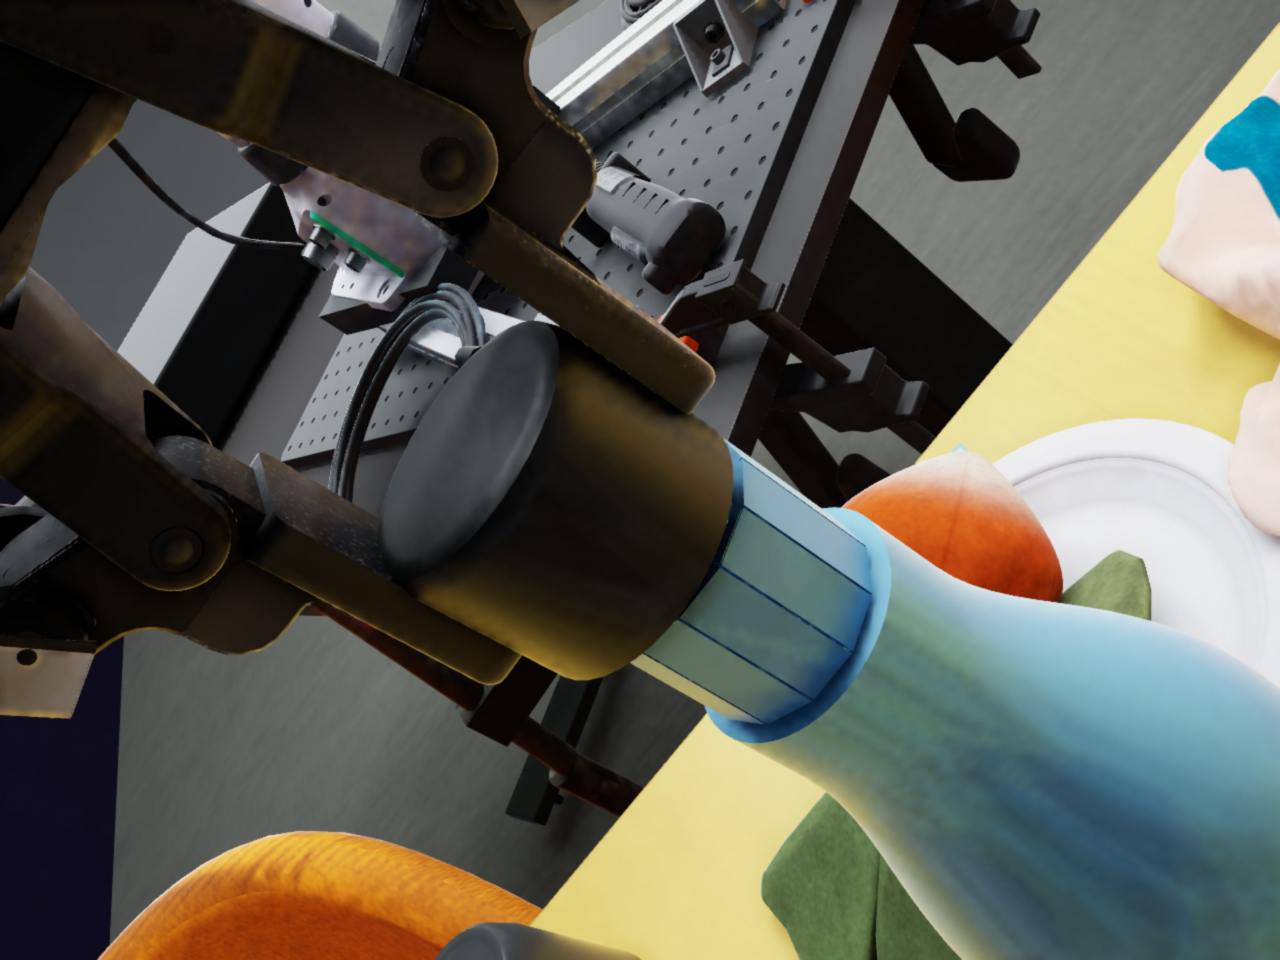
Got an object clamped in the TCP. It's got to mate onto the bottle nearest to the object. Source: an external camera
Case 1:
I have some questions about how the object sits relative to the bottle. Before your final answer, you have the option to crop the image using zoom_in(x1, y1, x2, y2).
zoom_in(430, 340, 870, 780)
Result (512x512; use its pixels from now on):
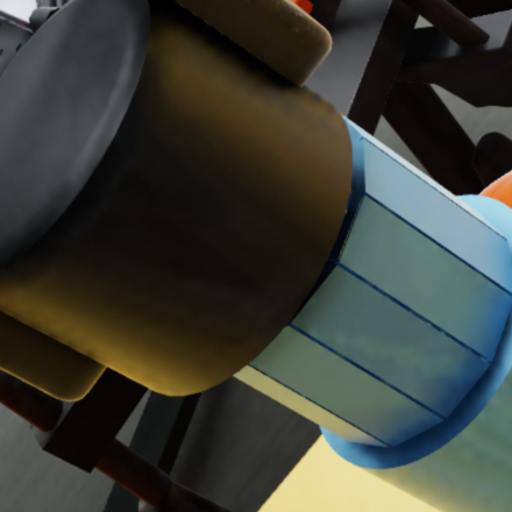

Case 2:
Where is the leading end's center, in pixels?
x=234, y=240

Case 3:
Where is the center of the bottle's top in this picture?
x=264, y=229

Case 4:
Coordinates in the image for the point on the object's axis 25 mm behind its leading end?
x=57, y=131

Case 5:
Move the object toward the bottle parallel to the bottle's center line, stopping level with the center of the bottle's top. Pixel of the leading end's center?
x=256, y=254

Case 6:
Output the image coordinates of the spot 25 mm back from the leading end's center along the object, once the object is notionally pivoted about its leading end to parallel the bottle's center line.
x=58, y=130

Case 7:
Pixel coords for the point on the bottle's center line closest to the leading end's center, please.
x=242, y=215

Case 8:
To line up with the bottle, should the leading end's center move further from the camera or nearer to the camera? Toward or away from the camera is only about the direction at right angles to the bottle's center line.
Further

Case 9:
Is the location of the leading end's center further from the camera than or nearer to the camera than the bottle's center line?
Nearer

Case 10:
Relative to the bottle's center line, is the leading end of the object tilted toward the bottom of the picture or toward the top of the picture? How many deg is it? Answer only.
0 deg
